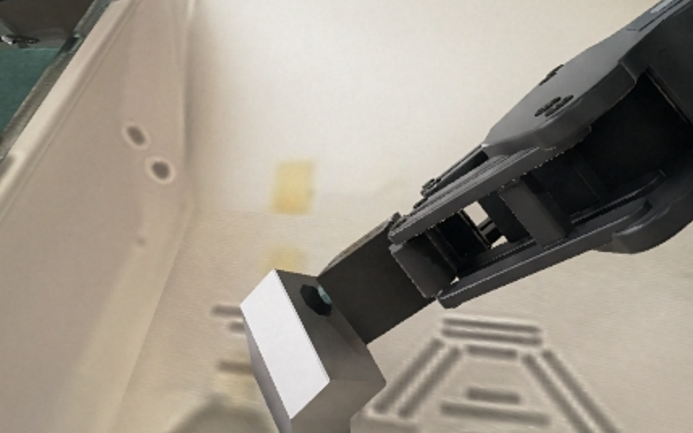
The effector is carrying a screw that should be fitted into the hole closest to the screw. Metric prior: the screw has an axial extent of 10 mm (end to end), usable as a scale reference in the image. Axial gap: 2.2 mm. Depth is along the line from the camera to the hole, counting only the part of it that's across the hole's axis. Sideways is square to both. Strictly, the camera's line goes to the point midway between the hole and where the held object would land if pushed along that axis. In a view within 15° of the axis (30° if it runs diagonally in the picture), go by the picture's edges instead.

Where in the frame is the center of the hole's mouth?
[316, 300]

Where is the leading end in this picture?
[322, 295]

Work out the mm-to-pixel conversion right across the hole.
4.4

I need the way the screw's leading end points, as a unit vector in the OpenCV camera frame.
[-0.80, 0.52, 0.30]

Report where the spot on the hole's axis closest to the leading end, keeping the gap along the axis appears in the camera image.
[321, 294]

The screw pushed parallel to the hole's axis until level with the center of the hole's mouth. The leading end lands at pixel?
[316, 301]

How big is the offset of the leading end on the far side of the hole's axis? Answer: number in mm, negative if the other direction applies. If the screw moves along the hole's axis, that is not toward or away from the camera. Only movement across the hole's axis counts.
0

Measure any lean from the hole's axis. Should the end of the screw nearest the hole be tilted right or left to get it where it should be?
right

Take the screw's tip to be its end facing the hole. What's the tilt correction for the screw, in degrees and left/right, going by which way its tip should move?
15° right
